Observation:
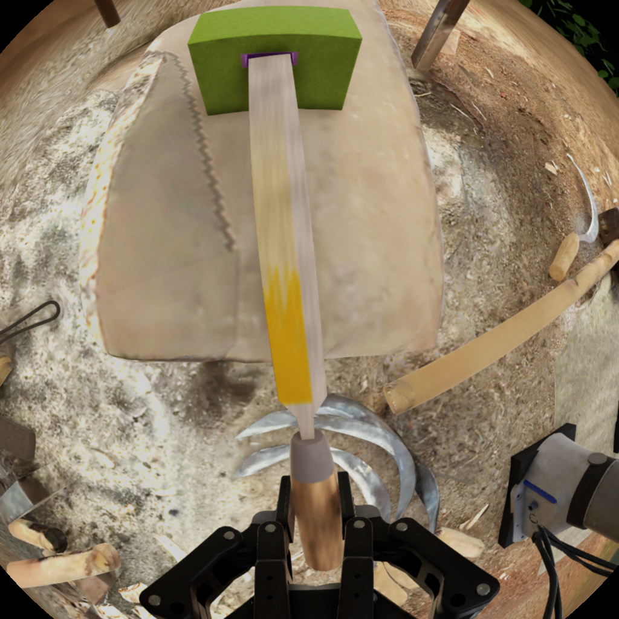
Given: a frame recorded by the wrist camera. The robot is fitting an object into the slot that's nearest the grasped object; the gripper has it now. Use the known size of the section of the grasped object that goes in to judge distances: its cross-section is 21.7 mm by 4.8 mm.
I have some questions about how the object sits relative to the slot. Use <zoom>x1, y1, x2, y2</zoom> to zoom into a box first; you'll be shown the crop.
<zoom>190, 0, 360, 170</zoom>
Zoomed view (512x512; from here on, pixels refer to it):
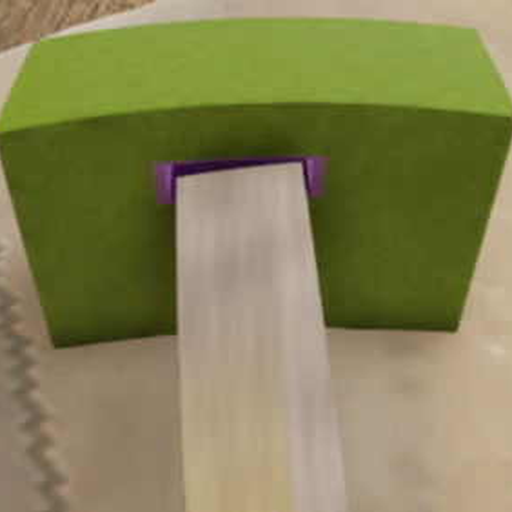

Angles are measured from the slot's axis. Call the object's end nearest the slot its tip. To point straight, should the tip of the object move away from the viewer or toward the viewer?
away

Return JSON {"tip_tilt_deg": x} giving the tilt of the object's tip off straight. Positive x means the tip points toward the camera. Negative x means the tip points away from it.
{"tip_tilt_deg": 13}

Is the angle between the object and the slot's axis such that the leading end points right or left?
Left

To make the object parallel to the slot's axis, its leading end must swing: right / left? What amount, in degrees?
Right, 2°

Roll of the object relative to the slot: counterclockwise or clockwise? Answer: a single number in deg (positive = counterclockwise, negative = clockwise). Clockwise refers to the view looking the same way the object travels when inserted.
5

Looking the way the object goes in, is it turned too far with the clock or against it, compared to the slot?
Against it

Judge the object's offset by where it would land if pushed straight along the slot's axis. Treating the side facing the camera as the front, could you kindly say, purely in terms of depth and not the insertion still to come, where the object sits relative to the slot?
In front of it

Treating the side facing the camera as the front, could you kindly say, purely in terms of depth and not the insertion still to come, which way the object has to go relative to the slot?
Toward the back
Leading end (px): (239, 176)
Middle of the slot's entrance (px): (239, 178)
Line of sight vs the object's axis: 46°
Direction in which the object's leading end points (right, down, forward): [-0.10, -0.99, -0.14]
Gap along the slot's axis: 6 mm
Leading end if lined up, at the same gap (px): (239, 194)
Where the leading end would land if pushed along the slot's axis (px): (239, 161)
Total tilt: 14°
